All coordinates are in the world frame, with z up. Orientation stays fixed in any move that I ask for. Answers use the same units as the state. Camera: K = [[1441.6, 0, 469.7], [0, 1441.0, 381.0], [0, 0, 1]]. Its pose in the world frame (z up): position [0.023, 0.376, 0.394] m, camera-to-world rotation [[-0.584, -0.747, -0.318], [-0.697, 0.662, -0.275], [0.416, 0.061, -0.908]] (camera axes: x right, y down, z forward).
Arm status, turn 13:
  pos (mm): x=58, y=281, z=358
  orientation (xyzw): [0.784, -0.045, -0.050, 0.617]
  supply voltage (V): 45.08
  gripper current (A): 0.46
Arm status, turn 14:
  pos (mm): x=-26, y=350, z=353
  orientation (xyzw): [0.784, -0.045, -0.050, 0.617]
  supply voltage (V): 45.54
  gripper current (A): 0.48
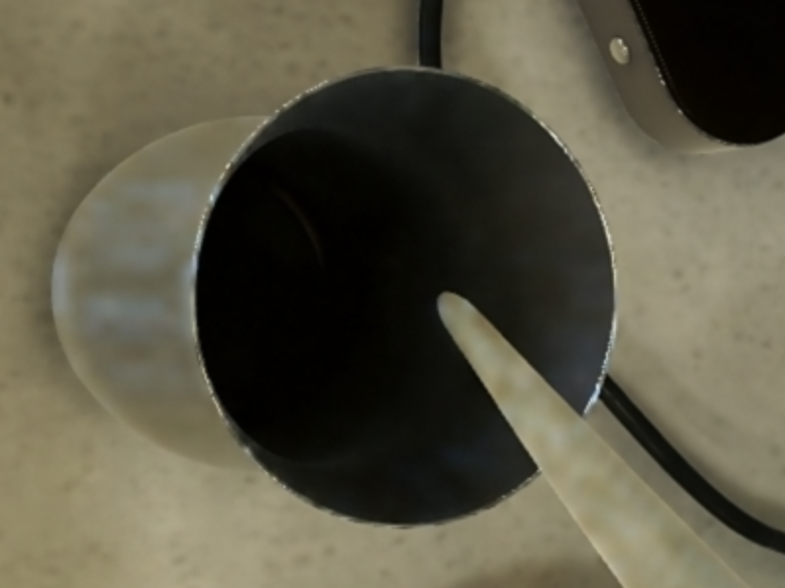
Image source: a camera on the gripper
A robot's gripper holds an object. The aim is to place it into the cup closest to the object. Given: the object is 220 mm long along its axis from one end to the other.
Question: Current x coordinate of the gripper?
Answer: -26 mm
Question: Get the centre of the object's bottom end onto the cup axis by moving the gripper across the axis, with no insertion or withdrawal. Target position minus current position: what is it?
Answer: x=0, y=0, z=0
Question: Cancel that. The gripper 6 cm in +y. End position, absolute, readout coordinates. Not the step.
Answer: x=-26, y=410, z=353
